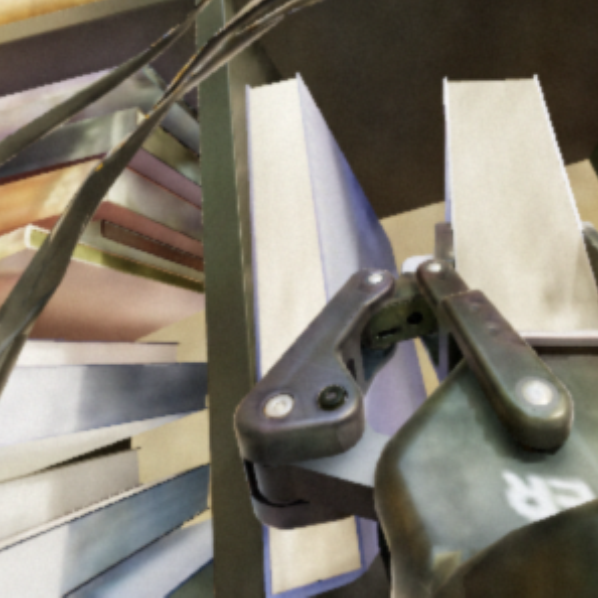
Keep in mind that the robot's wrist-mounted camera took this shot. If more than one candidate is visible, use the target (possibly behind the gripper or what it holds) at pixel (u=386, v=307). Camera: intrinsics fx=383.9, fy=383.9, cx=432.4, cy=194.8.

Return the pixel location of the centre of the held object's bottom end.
(450, 322)

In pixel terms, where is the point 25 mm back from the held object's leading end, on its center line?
(489, 321)

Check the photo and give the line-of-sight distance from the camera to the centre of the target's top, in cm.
28.0 cm

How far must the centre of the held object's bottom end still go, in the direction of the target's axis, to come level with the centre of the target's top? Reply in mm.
40 mm

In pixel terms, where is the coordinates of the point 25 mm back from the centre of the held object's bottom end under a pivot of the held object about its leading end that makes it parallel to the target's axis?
(487, 311)

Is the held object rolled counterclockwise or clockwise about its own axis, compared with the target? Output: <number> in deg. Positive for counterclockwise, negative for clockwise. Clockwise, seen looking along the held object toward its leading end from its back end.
-9

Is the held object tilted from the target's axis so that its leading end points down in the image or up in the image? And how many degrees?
15° up

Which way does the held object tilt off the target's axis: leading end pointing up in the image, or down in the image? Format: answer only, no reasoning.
up

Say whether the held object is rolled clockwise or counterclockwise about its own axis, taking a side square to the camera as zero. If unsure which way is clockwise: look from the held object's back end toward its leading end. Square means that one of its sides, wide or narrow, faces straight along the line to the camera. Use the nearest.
clockwise
